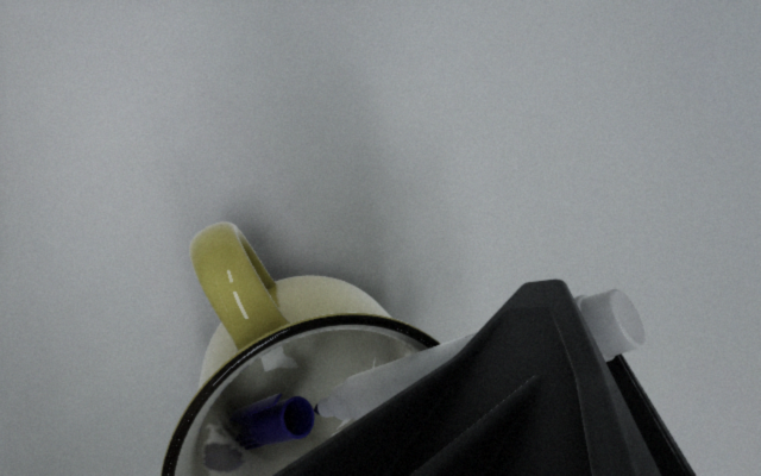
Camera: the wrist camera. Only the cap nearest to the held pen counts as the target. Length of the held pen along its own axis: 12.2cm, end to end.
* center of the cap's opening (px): (298, 417)
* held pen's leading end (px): (315, 410)
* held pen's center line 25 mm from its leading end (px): (352, 399)
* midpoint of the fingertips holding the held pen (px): (566, 306)
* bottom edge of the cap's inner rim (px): (301, 435)
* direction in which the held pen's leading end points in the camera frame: [-0.63, 0.42, 0.66]
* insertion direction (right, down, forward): [-0.69, 0.41, 0.60]
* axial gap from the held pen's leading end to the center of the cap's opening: 0.0055 m
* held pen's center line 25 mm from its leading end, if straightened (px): (356, 398)
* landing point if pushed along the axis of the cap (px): (307, 412)
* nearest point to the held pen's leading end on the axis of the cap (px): (306, 414)
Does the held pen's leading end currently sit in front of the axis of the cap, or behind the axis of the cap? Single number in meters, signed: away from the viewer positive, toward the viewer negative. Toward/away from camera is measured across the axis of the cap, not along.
0.0043
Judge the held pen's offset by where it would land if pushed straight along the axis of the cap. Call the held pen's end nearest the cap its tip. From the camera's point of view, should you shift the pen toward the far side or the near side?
The near side
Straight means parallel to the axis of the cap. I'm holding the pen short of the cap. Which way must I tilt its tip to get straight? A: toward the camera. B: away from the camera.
A
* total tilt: 5°
